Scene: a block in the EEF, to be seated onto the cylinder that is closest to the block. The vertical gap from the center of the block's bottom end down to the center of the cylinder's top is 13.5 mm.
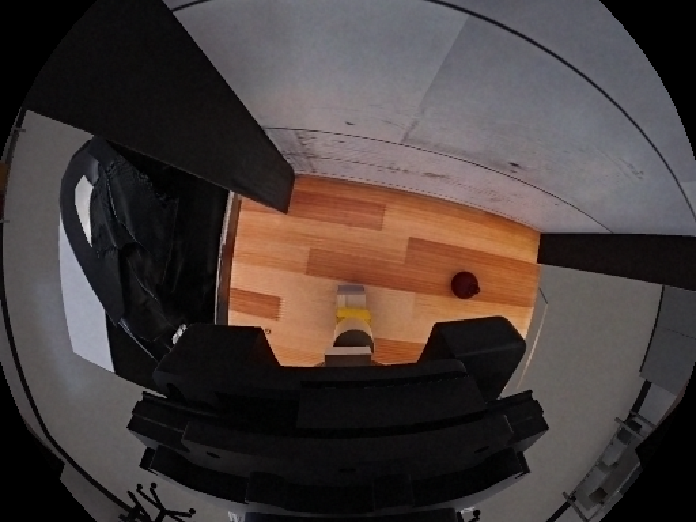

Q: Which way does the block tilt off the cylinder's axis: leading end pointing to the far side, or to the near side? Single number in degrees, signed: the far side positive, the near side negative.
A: 5

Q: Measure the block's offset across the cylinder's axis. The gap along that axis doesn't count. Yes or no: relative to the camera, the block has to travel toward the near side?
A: Yes
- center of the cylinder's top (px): (354, 348)
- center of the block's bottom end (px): (347, 366)
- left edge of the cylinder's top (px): (332, 348)
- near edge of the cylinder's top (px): (353, 328)
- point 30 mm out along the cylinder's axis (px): (355, 368)
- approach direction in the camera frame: [0.00, -0.09, 1.00]
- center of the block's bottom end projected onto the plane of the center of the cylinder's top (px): (347, 357)
